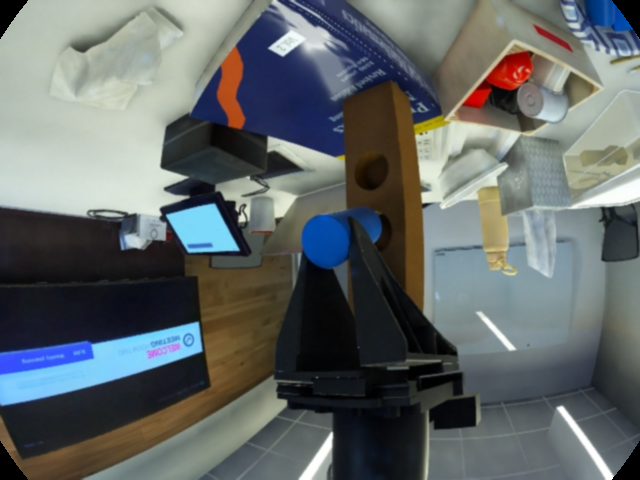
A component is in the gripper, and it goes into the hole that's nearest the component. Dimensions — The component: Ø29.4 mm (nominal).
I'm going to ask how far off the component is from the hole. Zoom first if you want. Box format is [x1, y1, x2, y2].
[270, 130, 440, 300]
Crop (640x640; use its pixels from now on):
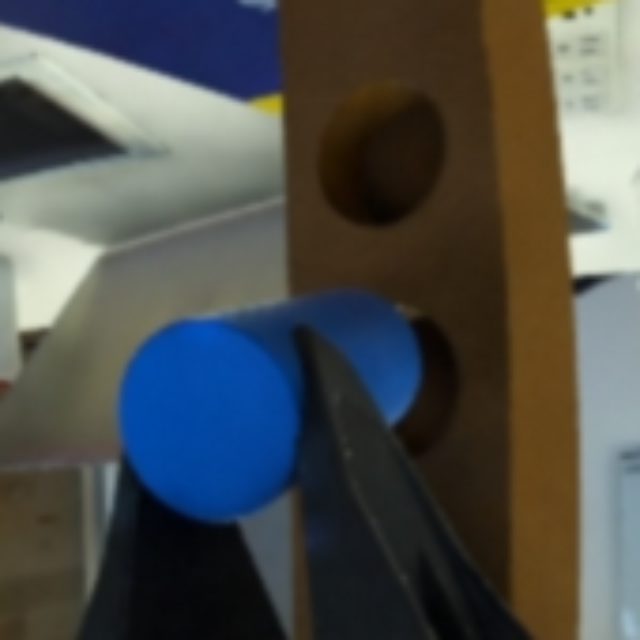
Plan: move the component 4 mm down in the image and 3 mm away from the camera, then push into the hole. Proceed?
Not yet. Tilt the component's tail end 10.8° up in the image and 15.7° away from the camera, pivoting on its leading end. Then make that move, and push it straight in.
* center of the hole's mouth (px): (388, 385)
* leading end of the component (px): (349, 362)
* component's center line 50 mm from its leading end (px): (234, 409)
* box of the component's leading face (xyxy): [280, 287, 421, 436]
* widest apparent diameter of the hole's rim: 159 px
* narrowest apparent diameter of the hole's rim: 133 px
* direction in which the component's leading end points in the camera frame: [0.49, -0.19, 0.85]
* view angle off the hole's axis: 32.6°
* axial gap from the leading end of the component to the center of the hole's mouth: 20 mm
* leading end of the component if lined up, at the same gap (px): (333, 379)
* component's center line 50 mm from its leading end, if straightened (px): (166, 339)
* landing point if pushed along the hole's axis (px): (403, 369)
